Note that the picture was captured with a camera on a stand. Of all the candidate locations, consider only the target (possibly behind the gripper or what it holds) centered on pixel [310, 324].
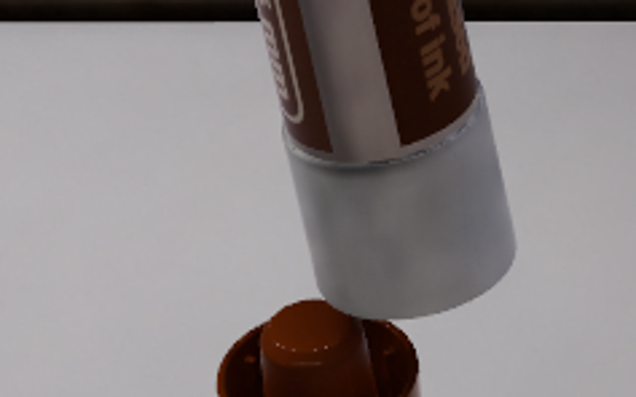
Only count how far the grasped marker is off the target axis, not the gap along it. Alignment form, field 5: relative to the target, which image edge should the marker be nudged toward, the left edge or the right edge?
Left edge

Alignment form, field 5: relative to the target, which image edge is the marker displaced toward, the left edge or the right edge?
Right edge

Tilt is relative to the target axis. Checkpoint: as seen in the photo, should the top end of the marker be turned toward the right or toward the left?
right

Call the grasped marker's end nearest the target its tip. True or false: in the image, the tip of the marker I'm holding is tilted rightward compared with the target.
True

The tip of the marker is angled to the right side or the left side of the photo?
It is angled to the right side.

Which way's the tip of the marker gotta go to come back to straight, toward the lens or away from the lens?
Away

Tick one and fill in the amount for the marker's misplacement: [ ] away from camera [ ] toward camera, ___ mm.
Away from camera, 2.1 mm

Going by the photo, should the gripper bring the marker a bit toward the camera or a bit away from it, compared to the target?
A bit toward the camera, 2.1 mm.

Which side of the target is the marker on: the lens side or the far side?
the far side
